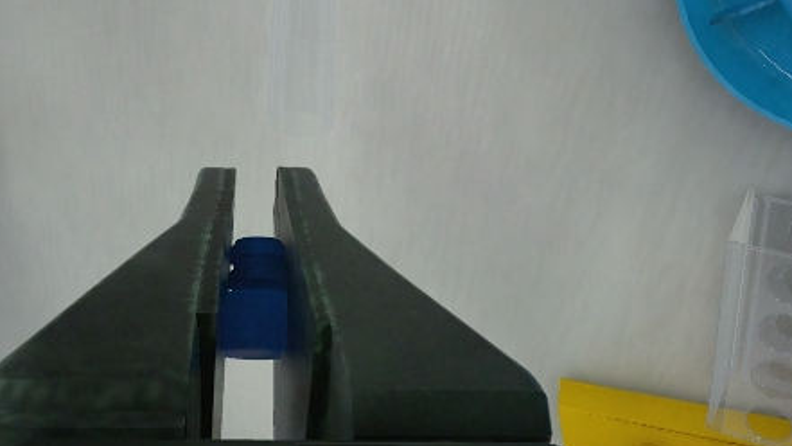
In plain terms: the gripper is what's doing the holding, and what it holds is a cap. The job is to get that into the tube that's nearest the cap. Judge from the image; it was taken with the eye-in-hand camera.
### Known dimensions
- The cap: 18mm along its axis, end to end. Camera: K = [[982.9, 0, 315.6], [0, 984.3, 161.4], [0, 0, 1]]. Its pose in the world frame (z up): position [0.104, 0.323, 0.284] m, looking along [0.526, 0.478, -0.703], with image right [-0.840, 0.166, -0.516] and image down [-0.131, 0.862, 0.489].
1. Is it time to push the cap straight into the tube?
No. Move the cap 6 mm right and 3 mm away from the camera. Then push it straight in.
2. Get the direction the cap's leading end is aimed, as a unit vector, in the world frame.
[0.30, -0.65, -0.70]
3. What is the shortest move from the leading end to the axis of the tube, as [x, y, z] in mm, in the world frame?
[-3.4, 3.6, -4.4]
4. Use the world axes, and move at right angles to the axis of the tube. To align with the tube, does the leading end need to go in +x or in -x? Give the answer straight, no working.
-x
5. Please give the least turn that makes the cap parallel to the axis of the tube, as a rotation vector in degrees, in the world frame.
[2, 1, 0]
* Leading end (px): [259, 242]
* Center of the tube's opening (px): [299, 122]
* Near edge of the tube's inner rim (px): [300, 110]
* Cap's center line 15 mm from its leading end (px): [257, 336]
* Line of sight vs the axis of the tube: 66°
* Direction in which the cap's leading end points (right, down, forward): [0.00, -0.94, 0.34]
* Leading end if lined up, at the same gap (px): [295, 249]
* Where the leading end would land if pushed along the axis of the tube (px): [265, 114]
